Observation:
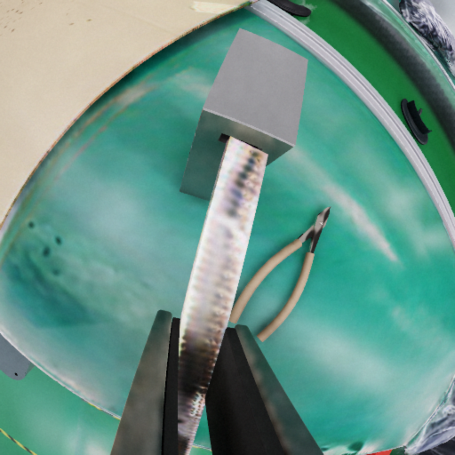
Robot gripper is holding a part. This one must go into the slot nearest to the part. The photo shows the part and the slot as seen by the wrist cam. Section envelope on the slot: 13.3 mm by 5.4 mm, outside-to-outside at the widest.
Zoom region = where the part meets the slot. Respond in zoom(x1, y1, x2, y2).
zoom(180, 70, 380, 270)
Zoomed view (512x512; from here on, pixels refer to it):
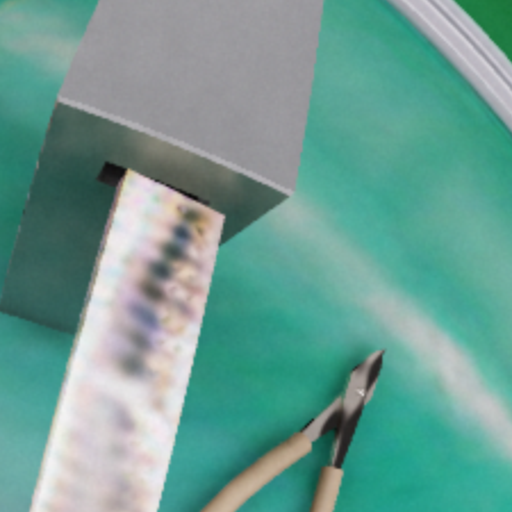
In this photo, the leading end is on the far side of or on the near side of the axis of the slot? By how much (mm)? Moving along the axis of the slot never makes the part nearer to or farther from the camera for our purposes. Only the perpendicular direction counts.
3 mm to the near side
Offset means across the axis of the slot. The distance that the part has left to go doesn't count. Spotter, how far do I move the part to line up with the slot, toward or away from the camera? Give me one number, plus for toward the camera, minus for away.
-3 mm
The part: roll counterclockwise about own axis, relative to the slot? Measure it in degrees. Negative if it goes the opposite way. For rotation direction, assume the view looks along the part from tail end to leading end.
0
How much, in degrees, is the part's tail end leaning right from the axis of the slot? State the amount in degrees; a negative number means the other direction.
1
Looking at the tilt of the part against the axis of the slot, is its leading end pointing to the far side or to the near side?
Near side
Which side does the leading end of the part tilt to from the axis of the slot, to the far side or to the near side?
Near side
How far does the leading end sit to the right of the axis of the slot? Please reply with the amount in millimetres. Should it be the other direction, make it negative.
2
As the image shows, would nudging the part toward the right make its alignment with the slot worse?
Yes
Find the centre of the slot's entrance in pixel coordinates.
[152, 190]
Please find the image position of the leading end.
[172, 193]
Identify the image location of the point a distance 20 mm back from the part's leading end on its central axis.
[128, 360]
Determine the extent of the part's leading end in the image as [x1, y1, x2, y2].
[118, 169, 227, 213]
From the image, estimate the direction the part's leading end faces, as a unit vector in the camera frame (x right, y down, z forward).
[0.25, -0.97, 0.05]
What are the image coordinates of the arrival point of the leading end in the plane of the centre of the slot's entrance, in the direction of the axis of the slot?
[175, 182]
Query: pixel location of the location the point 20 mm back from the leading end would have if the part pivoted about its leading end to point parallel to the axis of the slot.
[126, 357]
